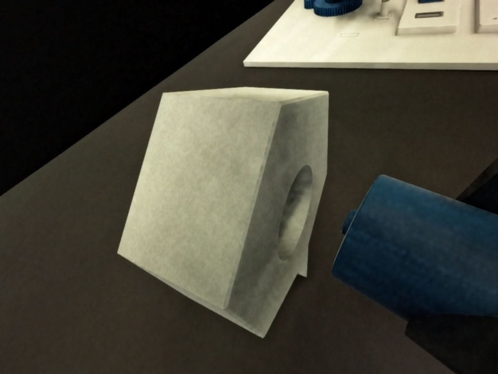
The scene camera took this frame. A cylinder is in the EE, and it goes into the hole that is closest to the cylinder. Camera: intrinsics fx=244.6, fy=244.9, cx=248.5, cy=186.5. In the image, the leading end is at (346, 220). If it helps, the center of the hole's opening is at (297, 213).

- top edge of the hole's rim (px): (309, 165)
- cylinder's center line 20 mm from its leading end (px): (420, 255)
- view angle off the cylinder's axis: 84°
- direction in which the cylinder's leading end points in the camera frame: [-0.78, -0.39, 0.48]
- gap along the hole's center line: 1.63 cm
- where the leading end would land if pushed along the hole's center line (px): (294, 206)
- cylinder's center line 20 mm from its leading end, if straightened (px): (424, 242)
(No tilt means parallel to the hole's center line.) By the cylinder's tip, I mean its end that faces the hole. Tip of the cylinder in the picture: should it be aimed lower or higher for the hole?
lower
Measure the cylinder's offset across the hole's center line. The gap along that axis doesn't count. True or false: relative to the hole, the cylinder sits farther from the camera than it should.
False
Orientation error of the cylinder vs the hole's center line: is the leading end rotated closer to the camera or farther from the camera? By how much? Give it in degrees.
3° farther
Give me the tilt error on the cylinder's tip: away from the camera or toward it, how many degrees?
Away from the camera, 3°
